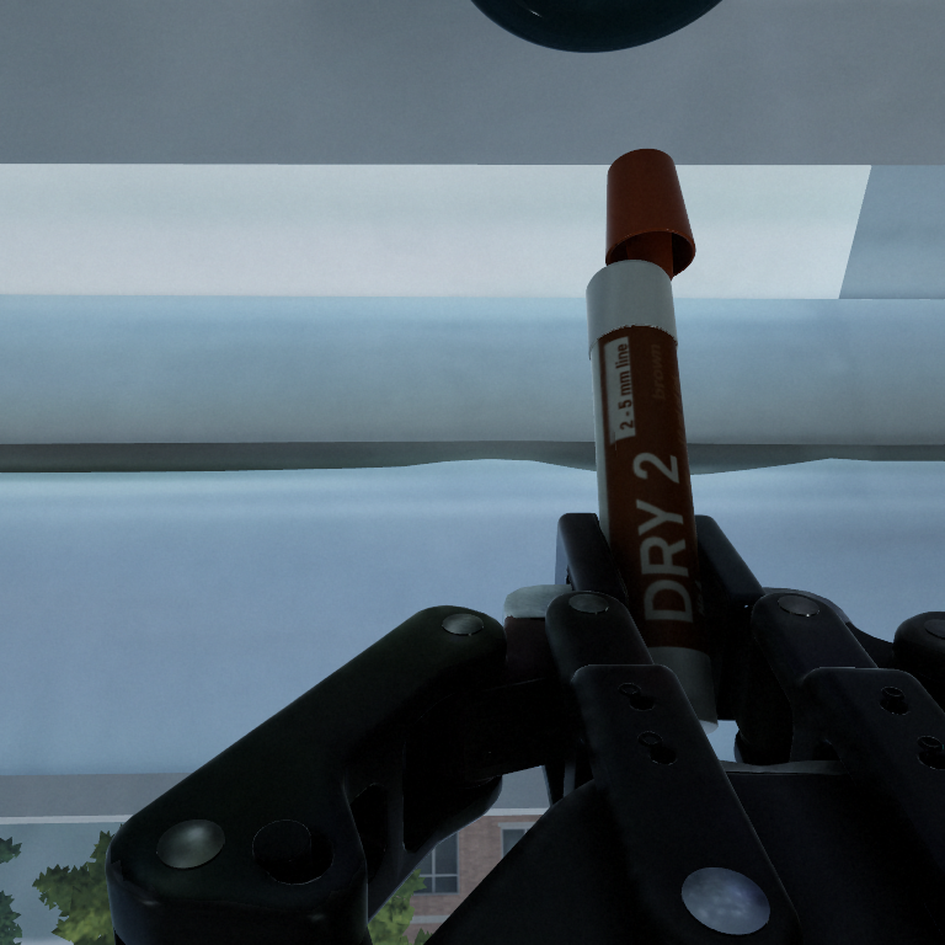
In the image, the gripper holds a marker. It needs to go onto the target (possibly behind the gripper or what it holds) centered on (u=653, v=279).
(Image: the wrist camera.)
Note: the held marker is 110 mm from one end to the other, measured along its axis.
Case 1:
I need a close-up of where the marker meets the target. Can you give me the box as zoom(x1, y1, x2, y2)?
zoom(540, 230, 740, 430)
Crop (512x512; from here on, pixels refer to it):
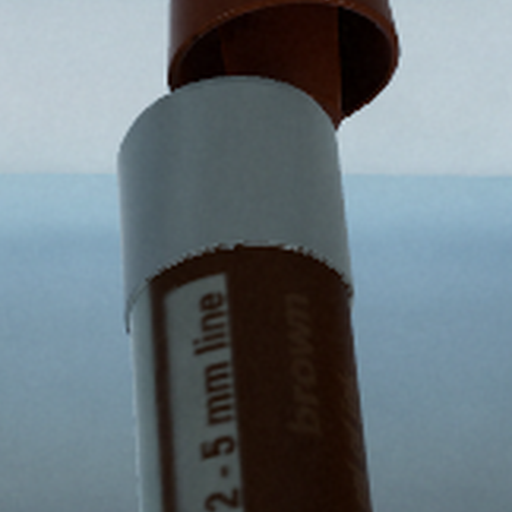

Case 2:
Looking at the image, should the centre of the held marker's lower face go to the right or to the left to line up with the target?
Right

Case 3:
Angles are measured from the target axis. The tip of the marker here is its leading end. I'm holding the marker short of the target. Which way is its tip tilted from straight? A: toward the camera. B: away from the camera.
B
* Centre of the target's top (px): (289, 127)
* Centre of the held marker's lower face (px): (225, 145)
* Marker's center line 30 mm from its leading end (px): (252, 457)
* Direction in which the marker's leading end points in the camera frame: [0.02, -0.88, 0.48]

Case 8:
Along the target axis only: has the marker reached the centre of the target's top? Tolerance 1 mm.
Yes
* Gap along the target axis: 1.0 mm
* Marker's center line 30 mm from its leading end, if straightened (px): (259, 476)
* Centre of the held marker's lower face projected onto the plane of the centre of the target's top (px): (224, 136)
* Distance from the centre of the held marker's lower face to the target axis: 5.3 mm
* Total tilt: 6°
